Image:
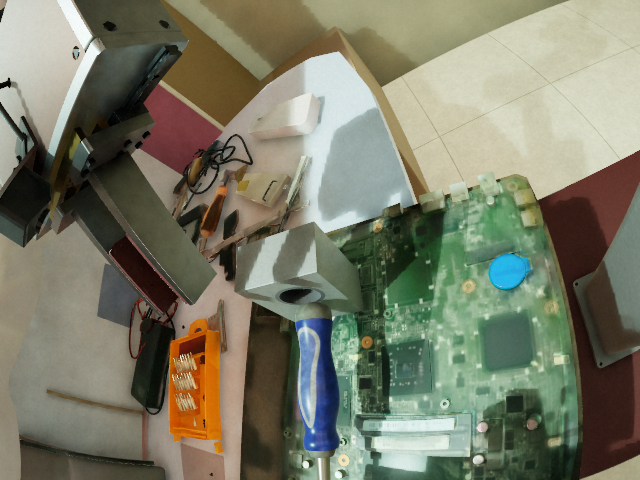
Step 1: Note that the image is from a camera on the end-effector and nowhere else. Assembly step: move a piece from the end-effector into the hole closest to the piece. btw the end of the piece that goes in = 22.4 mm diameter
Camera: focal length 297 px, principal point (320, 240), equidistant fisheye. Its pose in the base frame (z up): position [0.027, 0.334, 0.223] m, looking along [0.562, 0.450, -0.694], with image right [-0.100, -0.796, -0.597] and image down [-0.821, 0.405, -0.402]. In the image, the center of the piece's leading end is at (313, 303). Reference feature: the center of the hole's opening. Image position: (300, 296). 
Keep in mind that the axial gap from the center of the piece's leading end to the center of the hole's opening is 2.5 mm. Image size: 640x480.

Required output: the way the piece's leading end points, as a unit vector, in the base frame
[0.99, -0.10, 0.06]
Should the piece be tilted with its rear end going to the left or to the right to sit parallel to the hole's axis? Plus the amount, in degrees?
1° left
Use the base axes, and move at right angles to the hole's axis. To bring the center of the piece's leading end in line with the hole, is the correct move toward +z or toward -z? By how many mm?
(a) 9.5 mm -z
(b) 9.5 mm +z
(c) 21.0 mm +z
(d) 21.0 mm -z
b
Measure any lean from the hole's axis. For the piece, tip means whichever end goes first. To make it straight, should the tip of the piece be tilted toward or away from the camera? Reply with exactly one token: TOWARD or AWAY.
AWAY
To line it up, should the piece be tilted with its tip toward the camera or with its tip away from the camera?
Tilt it 4° with its tip away from the camera.
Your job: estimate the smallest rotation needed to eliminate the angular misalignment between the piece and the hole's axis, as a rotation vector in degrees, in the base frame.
[0, 4, 2]
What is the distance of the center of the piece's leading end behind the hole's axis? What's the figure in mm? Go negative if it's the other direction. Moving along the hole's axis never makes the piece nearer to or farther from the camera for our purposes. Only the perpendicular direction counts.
6.0
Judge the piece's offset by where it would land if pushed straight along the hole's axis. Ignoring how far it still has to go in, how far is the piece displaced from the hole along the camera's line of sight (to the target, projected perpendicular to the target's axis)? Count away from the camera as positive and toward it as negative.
+6.0 mm
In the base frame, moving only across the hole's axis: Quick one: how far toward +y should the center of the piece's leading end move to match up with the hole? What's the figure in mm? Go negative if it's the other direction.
2.3
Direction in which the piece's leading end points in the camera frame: [-0.06, -0.88, 0.47]
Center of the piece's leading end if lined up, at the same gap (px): (300, 300)
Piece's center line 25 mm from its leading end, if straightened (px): (314, 342)
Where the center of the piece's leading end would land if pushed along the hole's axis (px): (312, 299)
